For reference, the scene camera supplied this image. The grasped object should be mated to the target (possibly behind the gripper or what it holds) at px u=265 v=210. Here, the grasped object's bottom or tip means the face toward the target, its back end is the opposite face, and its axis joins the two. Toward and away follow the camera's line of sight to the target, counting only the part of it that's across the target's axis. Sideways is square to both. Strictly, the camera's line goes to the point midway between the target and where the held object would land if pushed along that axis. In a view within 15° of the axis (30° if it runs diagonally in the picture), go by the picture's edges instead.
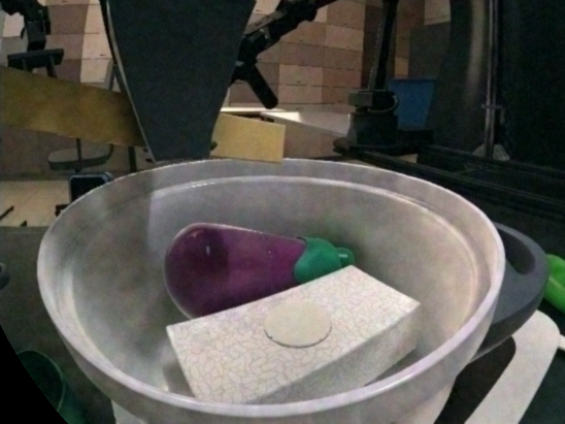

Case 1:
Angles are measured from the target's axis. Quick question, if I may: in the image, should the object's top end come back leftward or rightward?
It should come back 9° leftward.
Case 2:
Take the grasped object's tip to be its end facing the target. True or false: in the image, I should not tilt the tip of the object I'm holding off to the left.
True
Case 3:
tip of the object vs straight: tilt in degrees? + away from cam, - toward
-10°
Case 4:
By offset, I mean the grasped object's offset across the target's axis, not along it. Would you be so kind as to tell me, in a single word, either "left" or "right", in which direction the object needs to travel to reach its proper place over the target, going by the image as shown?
right
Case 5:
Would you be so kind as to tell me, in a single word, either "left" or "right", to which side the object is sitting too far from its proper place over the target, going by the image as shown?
left
